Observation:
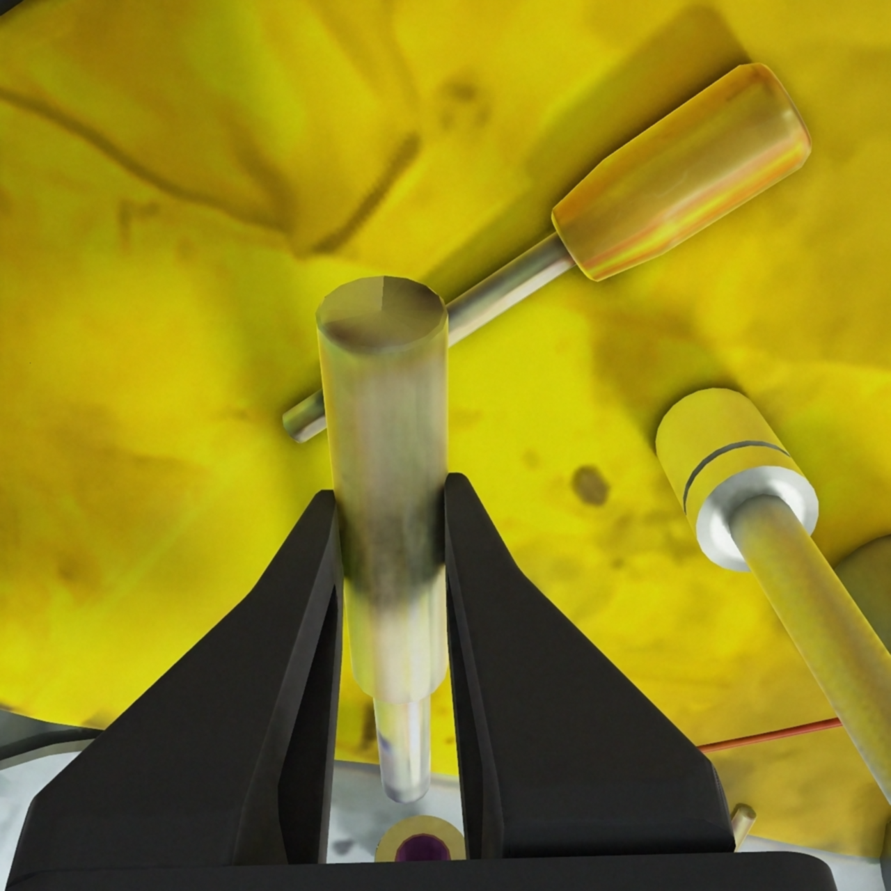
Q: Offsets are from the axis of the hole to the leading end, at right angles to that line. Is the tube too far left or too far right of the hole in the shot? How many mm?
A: Left, 3.2 mm
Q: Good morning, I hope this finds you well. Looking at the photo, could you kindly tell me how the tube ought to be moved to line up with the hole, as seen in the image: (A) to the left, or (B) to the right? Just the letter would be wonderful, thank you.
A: B
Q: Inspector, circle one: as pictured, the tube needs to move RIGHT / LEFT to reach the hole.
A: Right
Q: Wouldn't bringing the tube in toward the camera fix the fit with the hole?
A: Yes
